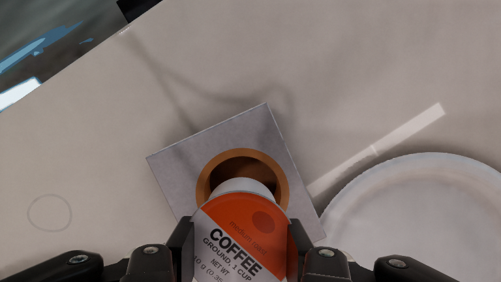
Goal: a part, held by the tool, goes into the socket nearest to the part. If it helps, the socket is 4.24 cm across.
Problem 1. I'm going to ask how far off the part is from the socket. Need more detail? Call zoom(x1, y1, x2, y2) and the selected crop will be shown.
zoom(160, 82, 360, 282)
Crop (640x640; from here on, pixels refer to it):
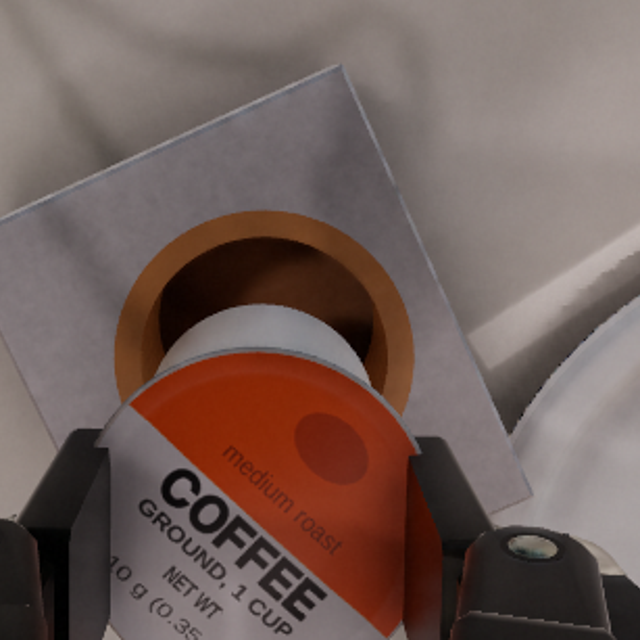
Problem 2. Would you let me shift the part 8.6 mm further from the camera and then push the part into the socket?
No. That move goes the wrong way. Shift the part 8.6 mm nearer to the camera. Then guide it straight in.
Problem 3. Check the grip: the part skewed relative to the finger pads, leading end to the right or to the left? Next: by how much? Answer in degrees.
0°
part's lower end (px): (261, 414)
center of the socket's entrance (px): (264, 359)
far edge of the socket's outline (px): (258, 479)
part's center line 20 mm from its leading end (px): (259, 456)
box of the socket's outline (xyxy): [141, 237, 387, 478]
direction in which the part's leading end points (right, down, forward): [-0.01, -0.09, 1.00]
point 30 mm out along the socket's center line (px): (261, 417)
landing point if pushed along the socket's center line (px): (261, 408)
